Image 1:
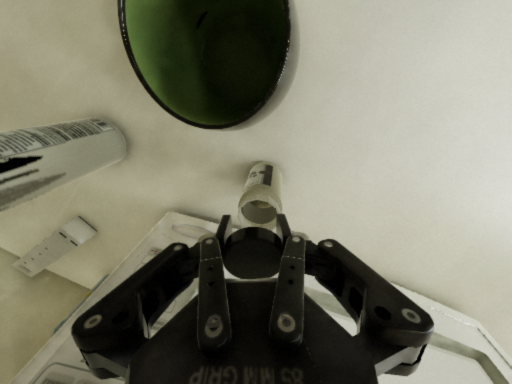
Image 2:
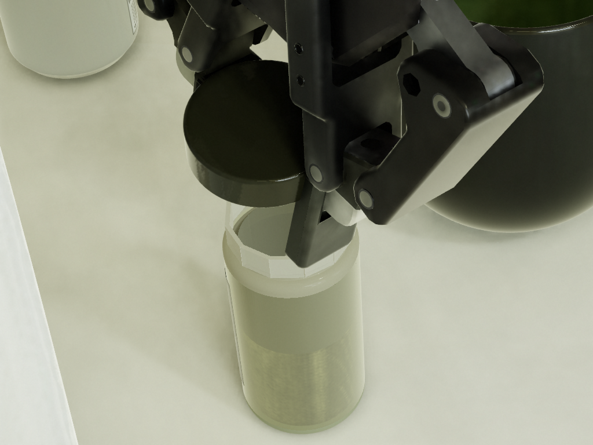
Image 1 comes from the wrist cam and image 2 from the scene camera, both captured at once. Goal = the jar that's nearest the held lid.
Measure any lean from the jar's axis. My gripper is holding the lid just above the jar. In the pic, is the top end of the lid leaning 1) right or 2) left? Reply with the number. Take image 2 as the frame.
1
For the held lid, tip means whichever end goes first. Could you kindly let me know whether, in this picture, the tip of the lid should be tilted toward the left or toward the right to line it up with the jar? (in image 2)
The tip should be tilted toward the right.
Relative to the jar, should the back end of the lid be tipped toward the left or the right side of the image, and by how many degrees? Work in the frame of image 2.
Toward the left side, 2 degrees
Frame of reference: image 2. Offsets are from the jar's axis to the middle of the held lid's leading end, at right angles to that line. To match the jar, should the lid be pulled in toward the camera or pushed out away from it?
Pushed out
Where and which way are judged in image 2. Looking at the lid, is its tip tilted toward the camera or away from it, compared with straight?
away
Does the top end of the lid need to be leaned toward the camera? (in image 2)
No
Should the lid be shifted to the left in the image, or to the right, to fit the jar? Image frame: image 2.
It should be shifted to the right.
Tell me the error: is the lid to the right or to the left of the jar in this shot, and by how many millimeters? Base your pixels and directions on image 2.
To the left, 4.9 millimeters
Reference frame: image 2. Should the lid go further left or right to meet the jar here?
right
